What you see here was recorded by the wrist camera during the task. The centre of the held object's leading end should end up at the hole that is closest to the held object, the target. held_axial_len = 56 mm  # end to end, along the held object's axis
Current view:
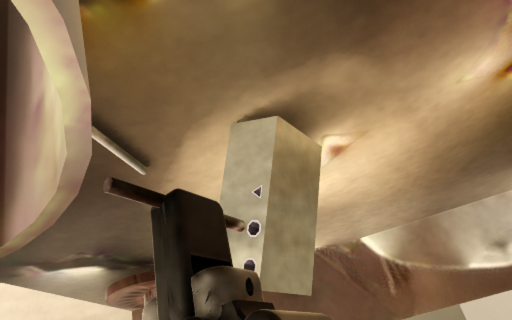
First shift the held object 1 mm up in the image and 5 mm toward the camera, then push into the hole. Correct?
No. That move goes the wrong way. Swing the held object's back end 2.3 deg toward the camera, pivoting on its leading end. Move the held object 1 mm up in the image and 5 mm away from the camera. Then slide it straight in.
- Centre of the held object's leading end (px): [241, 226]
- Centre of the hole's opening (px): [253, 228]
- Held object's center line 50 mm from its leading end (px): [125, 190]
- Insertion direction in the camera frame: [0.59, 0.30, 0.75]
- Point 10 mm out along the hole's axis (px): [238, 223]
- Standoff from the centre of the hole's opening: 14 mm
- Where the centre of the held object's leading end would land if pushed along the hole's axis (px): [262, 232]
